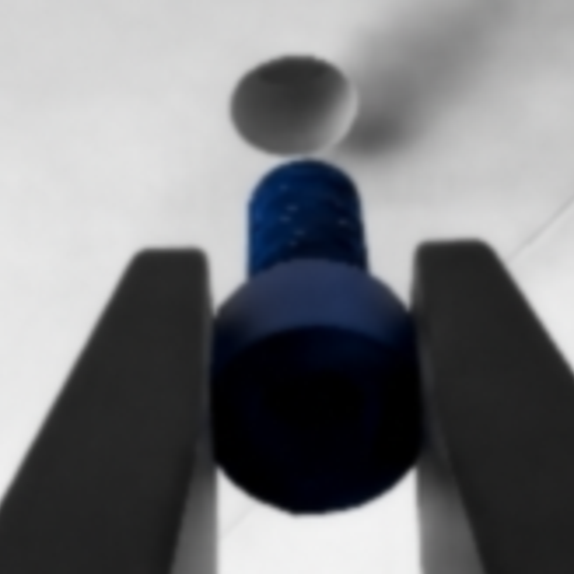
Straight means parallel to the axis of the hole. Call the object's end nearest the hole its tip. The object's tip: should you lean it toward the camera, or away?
toward

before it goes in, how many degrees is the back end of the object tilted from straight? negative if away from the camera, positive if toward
+15°

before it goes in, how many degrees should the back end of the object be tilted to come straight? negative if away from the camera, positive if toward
-15°

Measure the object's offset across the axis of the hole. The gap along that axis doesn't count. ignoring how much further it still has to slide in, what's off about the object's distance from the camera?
it's too far

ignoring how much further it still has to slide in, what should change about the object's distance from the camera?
make it closer

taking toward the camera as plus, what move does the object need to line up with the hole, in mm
+4.9 mm
